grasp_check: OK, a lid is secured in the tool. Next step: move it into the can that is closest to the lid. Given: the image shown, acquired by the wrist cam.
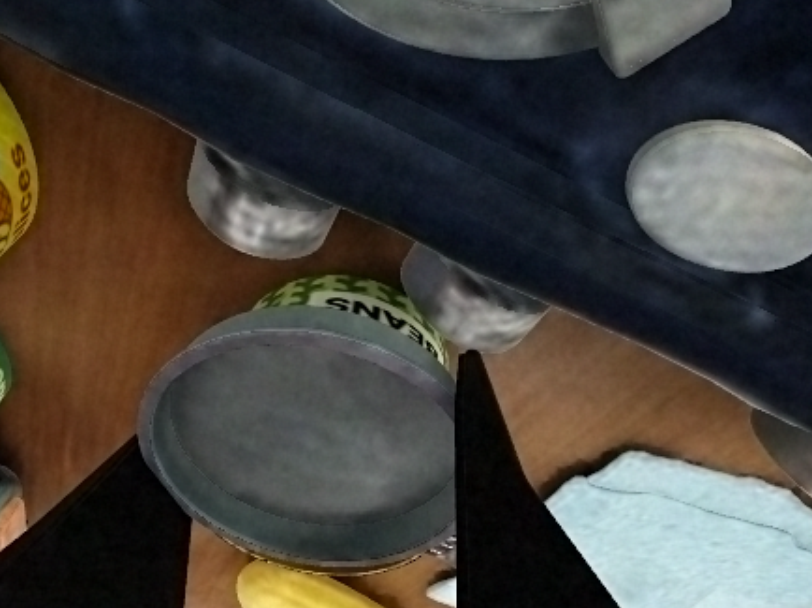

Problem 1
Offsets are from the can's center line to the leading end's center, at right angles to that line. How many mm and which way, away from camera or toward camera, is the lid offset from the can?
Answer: 29.2 mm toward the camera.

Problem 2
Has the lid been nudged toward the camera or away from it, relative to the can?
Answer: Toward it
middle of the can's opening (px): (308, 506)
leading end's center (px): (311, 431)
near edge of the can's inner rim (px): (327, 420)
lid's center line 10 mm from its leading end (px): (303, 469)
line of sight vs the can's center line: 55 deg
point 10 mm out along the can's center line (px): (301, 542)
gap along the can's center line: 2.8 mm
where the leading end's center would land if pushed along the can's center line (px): (313, 421)
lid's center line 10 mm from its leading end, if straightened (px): (303, 470)
